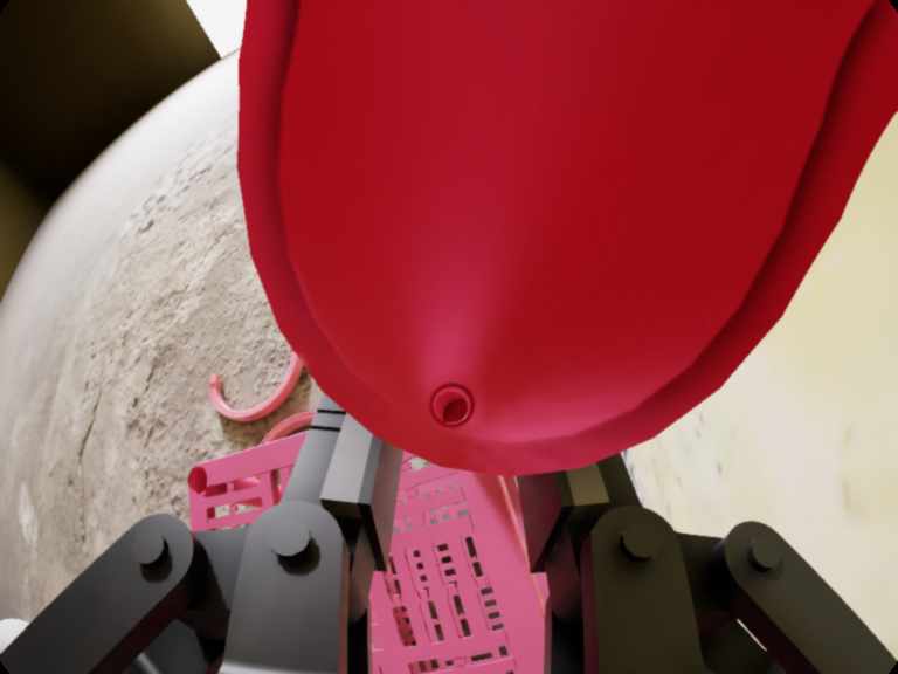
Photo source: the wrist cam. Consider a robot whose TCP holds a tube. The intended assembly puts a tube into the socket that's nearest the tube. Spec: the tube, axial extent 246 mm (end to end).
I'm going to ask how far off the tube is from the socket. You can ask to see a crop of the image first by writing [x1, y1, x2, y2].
[350, 330, 510, 490]
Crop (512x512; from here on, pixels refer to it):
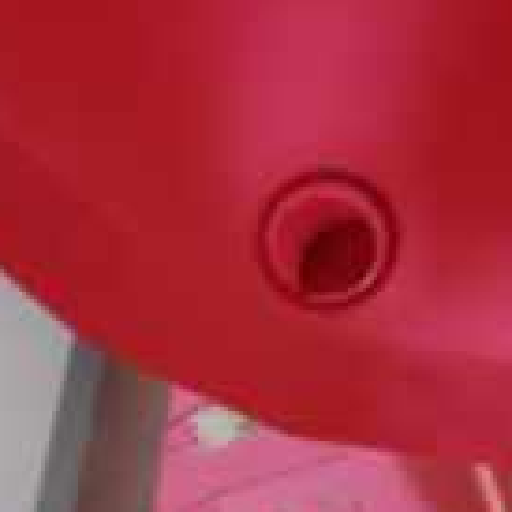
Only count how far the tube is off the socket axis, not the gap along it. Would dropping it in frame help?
No
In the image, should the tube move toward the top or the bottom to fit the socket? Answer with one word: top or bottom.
top
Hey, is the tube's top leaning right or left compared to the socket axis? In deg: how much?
13 degrees right
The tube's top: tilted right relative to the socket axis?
yes
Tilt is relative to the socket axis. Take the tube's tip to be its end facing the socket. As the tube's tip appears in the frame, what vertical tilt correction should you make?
Tip tilted down
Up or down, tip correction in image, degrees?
Down 14°
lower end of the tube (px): (324,248)
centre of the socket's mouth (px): (326,238)
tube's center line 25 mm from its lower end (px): (326,240)
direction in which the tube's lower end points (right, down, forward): [-0.01, 0.23, 0.97]
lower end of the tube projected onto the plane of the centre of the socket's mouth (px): (332,259)
